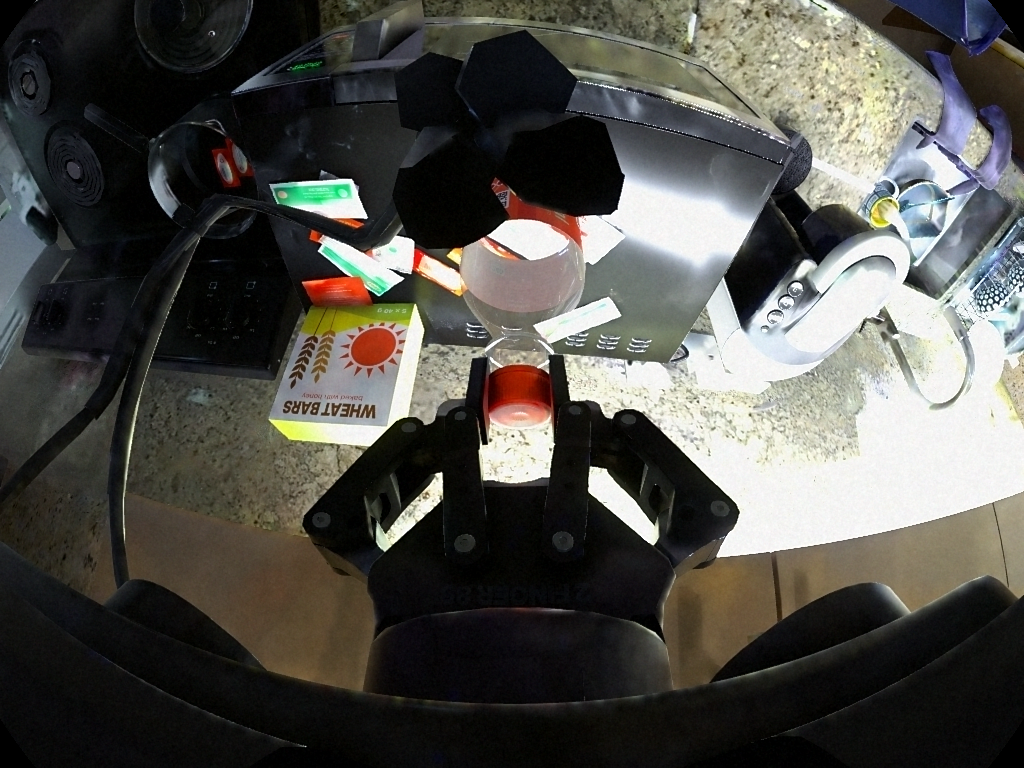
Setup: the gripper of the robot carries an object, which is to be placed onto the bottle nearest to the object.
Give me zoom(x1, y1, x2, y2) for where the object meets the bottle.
zoom(460, 300, 600, 440)
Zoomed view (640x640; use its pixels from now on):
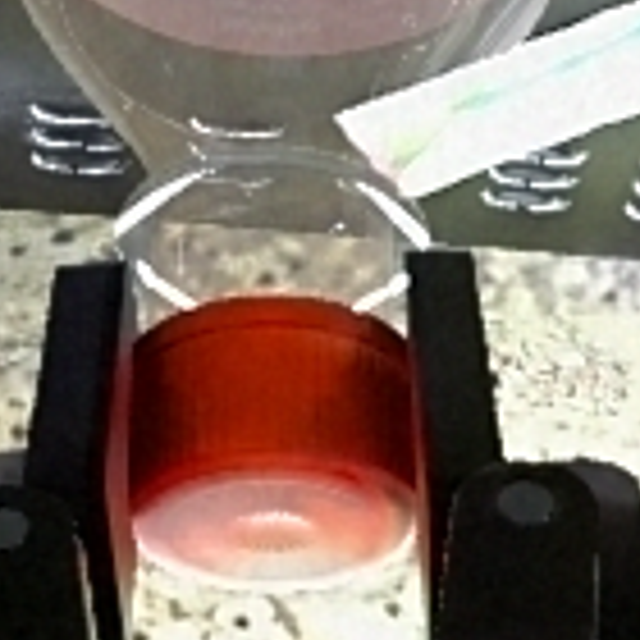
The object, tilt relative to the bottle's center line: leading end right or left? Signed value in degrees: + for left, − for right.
1
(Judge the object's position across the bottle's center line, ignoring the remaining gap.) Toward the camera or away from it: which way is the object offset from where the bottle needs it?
Toward
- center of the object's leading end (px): (272, 378)
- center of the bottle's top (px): (272, 255)
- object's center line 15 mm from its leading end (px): (272, 513)
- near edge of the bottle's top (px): (275, 156)
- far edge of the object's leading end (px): (270, 452)
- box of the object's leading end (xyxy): [122, 294, 422, 452]
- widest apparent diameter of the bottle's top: 315 px
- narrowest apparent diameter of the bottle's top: 185 px
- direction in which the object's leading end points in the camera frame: [0.01, -0.85, 0.52]
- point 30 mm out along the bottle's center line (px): (265, 508)
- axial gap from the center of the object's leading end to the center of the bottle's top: 17.1 mm
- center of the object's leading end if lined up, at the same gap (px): (268, 394)
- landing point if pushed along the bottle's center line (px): (275, 238)
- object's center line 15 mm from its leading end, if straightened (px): (268, 512)
